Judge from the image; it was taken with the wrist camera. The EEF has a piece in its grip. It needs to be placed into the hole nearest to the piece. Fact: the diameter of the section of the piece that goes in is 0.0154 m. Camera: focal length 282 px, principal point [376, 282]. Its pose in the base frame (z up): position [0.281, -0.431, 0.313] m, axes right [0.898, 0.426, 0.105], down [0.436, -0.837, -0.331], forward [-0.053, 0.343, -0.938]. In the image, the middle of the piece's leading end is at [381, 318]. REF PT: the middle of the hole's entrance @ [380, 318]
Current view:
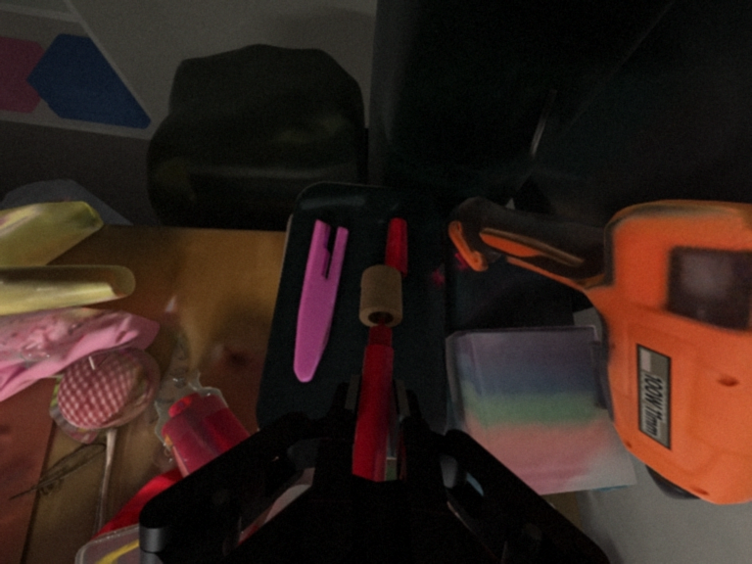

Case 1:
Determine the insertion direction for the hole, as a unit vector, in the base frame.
[-0.35, 0.89, -0.30]
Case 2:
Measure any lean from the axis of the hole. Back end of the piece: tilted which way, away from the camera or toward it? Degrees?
Away from the camera, 4.6°
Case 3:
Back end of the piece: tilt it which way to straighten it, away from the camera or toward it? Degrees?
Toward the camera, 4.6°
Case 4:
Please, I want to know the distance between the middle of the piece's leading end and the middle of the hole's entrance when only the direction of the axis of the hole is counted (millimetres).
0.9 mm
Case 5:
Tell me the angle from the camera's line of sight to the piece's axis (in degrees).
64.8°
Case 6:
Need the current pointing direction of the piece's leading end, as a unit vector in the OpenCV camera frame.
[0.09, -0.84, 0.54]
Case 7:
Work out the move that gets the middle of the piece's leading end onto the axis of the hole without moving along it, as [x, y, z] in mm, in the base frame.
[-0.3, -0.7, -1.7]
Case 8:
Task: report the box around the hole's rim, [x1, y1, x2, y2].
[367, 311, 393, 324]
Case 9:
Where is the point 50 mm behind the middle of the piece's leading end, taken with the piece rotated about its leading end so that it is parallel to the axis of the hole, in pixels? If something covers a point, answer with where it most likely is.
[380, 392]
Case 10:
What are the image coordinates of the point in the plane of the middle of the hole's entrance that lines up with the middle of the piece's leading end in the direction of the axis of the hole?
[381, 317]
